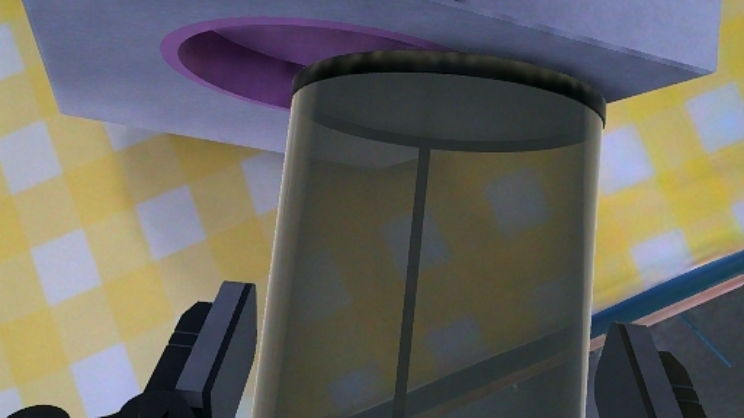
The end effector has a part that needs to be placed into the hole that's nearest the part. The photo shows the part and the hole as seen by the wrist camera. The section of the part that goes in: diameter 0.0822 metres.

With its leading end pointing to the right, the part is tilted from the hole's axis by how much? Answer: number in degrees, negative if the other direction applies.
-1
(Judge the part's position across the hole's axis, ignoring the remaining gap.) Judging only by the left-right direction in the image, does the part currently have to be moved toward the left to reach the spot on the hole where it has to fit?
Yes
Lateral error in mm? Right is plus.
29.7 mm
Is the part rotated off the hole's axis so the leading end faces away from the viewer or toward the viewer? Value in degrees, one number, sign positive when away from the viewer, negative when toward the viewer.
0
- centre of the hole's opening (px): [337, 82]
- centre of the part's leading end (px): [445, 102]
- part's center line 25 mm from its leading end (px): [436, 194]
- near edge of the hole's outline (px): [328, 27]
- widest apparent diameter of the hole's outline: 319 px
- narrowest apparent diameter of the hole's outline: 87 px
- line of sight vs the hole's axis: 75 degrees
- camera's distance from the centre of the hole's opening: 19.6 cm
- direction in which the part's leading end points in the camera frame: [0.10, -0.99, 0.11]
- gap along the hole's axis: 2.4 mm
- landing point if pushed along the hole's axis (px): [446, 93]
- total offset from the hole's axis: 29.7 mm
